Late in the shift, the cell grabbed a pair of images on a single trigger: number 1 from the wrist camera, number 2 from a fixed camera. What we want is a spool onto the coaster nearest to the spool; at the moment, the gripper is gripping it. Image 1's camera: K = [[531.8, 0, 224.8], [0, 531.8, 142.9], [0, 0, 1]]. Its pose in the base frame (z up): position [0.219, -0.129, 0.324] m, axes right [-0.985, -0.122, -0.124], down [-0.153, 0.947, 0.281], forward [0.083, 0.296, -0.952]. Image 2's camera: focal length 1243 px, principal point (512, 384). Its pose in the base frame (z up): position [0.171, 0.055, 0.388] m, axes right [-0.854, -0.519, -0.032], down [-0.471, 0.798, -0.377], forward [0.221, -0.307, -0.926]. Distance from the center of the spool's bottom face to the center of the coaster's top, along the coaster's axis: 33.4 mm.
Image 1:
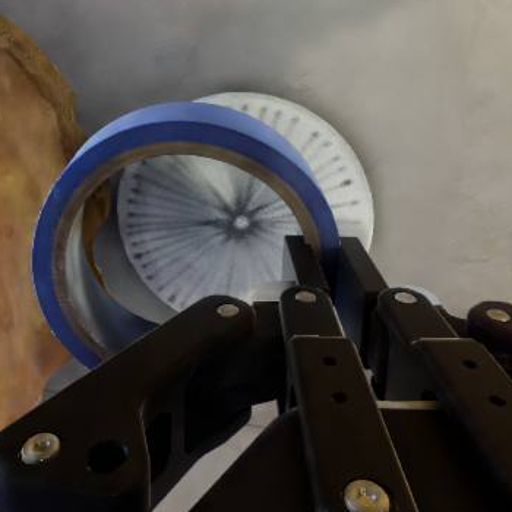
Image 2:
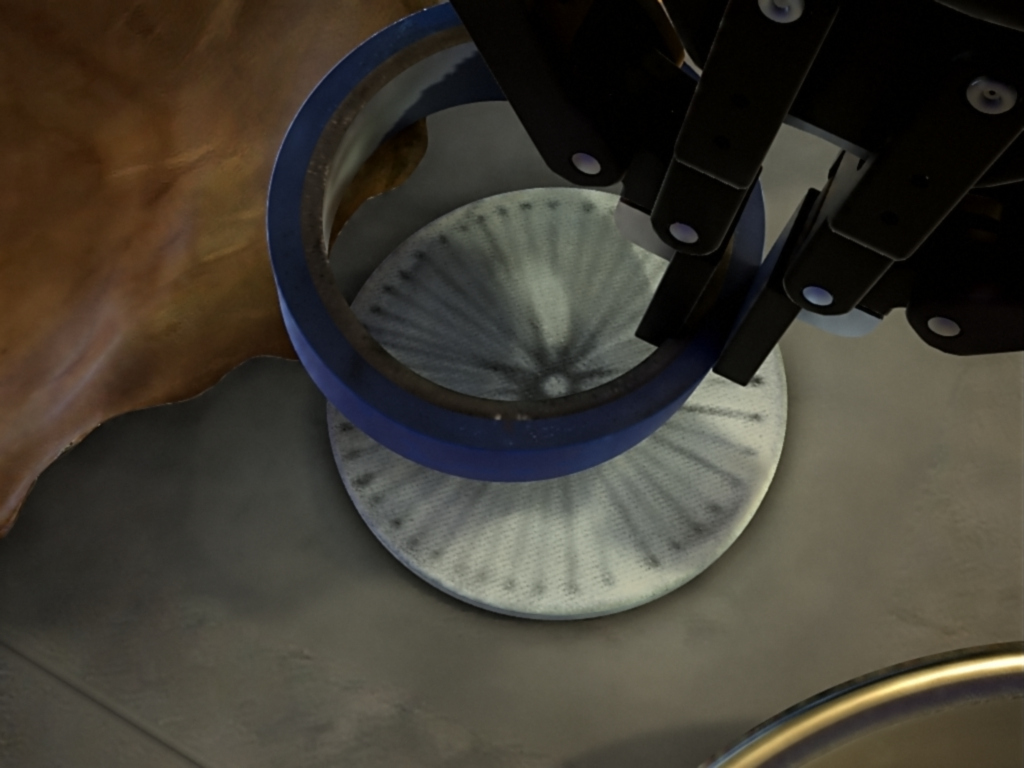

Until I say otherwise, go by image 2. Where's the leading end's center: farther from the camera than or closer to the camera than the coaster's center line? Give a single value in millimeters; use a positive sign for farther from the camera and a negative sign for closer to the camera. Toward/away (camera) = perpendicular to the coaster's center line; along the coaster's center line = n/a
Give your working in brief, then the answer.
Image 2: leading end at (508, 260), coaster at (555, 384)
Image 1: leading end at (190, 236), coaster at (241, 221)
Let g be the gap along the axis, d the offset away from image 2's camera, and s the offset to the right in image 2
s ≈ -9.1 mm
In image 2 it looks 25.7 mm out along the axis: 0.38 g + 0.93 d + 0.04 s = 25.7
In image 1 it looks 8.7 mm out along the axis: 0.43 g - 0.72 d - 0.54 s = 8.7
Solving: g = 33.1 mm, d = 14.5 mm
Final answer: 14.5
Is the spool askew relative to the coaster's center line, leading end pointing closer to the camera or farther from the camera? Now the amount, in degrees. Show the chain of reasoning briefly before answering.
Leading end at (508, 260)
20 mm back along its center line: (516, 217)
If it were straight, that would be at (505, 210)
The difference has a component of 6.3 px closer to the camera
At about 4.58 px/mm, that's 6.3 / 4.58 = 1.4 mm
Its back end leans asin(1.4 / 20) = 4° that way, so its leading end points farther from the camera
Final answer: Farther, 4°
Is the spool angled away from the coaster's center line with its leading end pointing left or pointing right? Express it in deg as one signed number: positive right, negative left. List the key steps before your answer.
Leading end at (508, 260)
20 mm back along its center line: (516, 217)
If it were straight, that would be at (505, 210)
The difference has a component of 11.3 px right
At about 5.24 px/mm, that's 11.3 / 5.24 = 2.2 mm
Its back end leans asin(2.2 / 20) = 6° that way, so its leading end points left
Final answer: -6
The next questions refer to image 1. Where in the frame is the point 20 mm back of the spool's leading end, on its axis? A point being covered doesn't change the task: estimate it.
(186, 266)
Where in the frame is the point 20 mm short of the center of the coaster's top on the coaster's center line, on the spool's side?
(236, 244)
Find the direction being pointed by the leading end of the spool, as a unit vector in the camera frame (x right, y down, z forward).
[0.00, -0.30, 0.95]
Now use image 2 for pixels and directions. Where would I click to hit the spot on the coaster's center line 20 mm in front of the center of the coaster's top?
(555, 349)
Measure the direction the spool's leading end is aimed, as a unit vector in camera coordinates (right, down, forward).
[-0.08, 0.31, 0.95]
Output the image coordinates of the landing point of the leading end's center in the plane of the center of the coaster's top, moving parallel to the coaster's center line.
(513, 328)
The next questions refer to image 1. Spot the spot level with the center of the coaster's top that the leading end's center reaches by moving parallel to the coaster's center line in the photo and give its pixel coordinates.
(205, 199)
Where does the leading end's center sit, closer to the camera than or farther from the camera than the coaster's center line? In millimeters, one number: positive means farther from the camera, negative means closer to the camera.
-4.7
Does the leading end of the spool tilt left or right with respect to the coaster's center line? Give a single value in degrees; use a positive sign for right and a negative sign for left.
-7
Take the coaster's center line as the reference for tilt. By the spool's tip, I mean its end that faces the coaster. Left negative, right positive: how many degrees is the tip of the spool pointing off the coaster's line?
-7°
